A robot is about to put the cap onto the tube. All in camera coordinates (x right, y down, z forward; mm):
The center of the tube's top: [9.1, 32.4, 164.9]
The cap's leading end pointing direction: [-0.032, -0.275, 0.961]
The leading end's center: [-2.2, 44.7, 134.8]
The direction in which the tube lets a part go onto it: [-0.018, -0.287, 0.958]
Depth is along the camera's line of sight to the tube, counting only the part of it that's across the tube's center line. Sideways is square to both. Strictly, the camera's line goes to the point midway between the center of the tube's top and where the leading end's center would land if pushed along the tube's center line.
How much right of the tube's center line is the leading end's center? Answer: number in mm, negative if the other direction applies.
-12.1
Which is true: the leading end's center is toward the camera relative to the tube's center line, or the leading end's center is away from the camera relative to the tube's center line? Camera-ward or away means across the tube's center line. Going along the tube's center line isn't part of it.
away
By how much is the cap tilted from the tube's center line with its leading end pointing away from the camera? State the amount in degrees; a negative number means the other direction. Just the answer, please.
1
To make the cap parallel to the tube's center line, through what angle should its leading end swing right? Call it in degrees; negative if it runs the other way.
1
